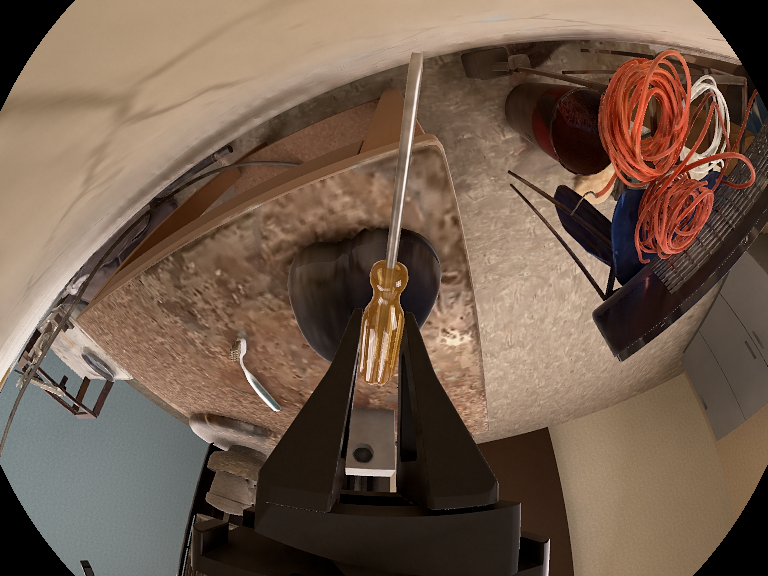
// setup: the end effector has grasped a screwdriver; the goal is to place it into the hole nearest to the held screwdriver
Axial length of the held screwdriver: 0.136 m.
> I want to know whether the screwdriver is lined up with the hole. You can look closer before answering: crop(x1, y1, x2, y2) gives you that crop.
crop(210, 220, 480, 490)
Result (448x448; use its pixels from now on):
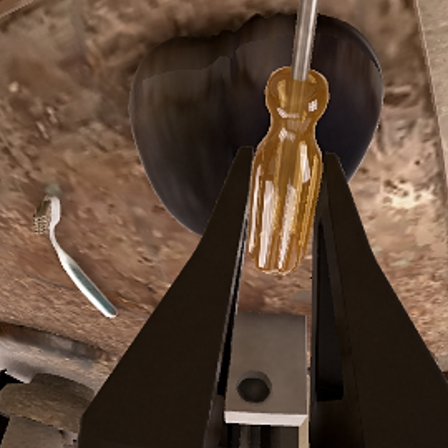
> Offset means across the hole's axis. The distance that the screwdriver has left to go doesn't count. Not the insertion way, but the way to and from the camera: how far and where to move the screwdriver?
1.5 mm closer to the camera
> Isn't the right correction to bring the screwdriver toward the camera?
Yes
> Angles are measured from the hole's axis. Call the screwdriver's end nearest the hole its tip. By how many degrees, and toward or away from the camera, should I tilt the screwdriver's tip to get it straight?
4 degrees, away from the camera.
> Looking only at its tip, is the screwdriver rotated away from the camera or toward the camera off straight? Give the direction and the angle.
Toward the camera, 4°
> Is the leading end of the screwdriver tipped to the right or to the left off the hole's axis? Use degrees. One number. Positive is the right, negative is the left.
1
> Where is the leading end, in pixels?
(275, 258)
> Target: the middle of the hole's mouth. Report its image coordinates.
(254, 386)
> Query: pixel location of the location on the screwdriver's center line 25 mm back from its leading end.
(282, 204)
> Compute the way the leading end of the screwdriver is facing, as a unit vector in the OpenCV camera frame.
[-0.09, 0.79, 0.61]
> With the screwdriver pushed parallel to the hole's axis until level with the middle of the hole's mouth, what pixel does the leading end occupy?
(254, 384)
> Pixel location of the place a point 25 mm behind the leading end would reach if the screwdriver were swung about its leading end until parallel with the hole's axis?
(283, 209)
